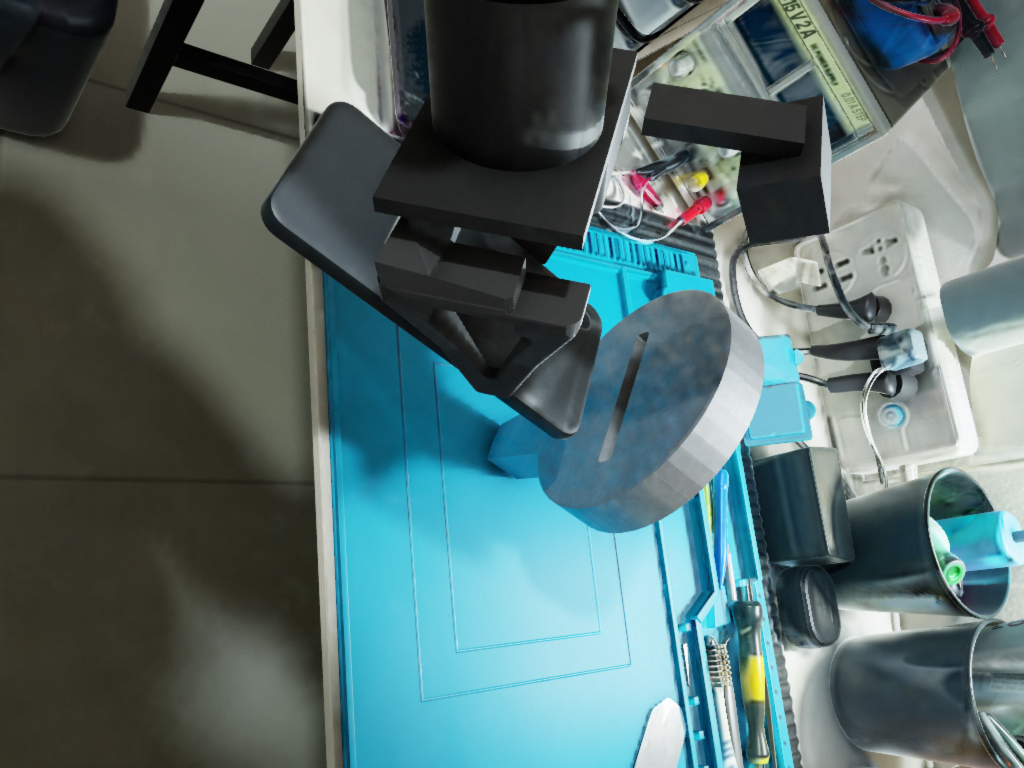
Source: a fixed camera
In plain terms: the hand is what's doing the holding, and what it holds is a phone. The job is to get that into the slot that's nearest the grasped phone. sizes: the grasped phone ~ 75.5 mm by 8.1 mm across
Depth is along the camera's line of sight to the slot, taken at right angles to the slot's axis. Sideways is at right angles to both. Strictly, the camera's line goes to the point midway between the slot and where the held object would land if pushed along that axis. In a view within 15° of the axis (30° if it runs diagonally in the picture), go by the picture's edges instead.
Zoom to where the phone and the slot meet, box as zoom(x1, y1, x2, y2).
zoom(220, 0, 780, 560)
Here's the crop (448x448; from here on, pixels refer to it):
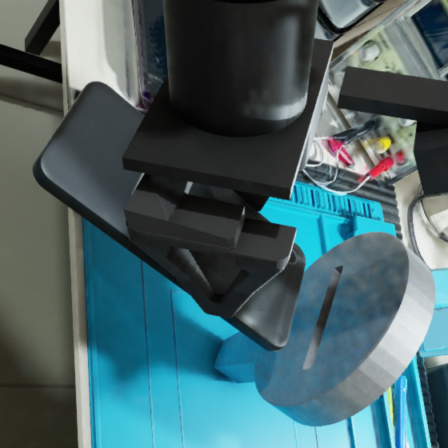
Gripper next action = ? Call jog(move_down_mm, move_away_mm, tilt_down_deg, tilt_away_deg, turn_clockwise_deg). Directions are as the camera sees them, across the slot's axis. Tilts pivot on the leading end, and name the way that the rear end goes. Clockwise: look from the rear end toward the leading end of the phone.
jog(-5.5, 8.9, 0, 1, 7)
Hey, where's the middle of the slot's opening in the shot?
x=323, y=315
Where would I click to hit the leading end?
x=294, y=303
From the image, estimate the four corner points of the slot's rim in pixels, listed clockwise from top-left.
x=333, y=268, x=344, y=264, x=312, y=367, x=301, y=370
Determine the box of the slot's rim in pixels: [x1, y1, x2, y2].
[301, 264, 344, 370]
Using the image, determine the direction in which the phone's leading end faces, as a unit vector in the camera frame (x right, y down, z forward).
[0.73, 0.55, 0.41]
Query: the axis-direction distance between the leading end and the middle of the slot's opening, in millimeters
24.7
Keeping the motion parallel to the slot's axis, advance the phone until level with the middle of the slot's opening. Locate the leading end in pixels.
x=323, y=326
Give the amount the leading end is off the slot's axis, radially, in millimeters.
10.4
